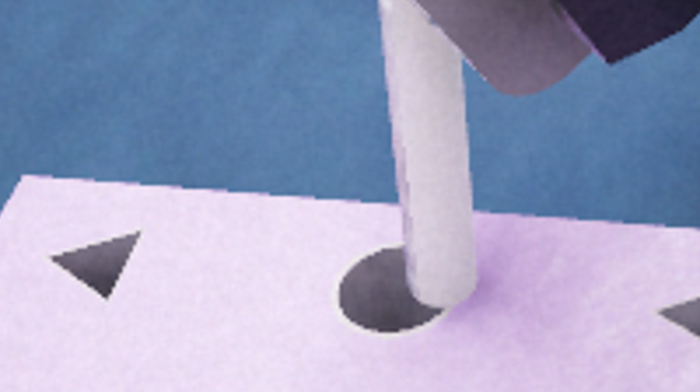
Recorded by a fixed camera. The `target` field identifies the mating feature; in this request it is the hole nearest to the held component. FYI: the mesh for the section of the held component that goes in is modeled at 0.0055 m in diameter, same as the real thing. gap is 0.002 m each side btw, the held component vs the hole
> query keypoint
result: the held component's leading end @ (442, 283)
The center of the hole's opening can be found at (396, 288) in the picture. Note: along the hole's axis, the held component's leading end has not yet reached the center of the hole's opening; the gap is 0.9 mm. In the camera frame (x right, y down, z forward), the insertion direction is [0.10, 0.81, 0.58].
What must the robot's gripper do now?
Swing the held component's rear end 3° left and 2° away from the camera, pivoting on its lower end. Move the held component 3.7 mm left. Then push it straight in.

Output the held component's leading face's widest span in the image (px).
69 px

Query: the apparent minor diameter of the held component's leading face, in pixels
51 px

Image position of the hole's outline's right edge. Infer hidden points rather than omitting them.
(455, 277)

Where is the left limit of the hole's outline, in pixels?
(337, 300)

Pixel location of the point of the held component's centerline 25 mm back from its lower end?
(422, 46)

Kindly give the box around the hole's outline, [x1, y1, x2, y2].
[337, 245, 455, 333]

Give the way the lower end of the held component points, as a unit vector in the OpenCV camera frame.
[0.04, 0.79, 0.61]

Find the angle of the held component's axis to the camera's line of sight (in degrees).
43°

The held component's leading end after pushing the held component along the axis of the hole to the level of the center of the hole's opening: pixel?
(444, 291)
